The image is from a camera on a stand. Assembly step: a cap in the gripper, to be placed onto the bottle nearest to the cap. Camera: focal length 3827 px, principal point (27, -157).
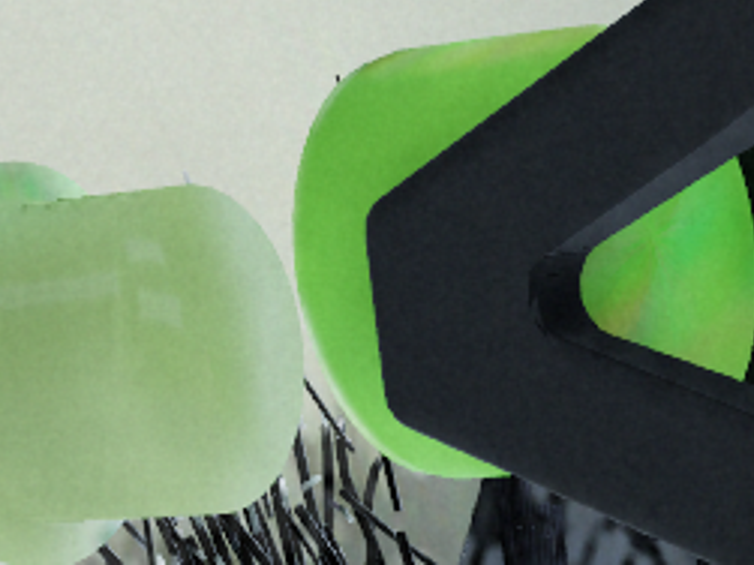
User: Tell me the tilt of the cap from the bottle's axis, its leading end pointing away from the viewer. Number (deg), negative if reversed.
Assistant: 1
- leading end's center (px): (421, 264)
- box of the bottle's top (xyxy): [104, 183, 306, 514]
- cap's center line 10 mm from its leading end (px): (539, 247)
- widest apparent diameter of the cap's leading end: 429 px
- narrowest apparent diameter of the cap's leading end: 247 px
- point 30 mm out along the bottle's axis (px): (554, 311)
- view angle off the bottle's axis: 53 deg
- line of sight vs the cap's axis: 55 deg
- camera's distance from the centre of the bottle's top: 28.4 cm
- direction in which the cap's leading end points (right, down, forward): [-0.74, 0.19, 0.64]
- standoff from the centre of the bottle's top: 20 mm
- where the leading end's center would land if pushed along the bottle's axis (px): (200, 290)
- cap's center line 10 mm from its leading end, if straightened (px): (541, 250)
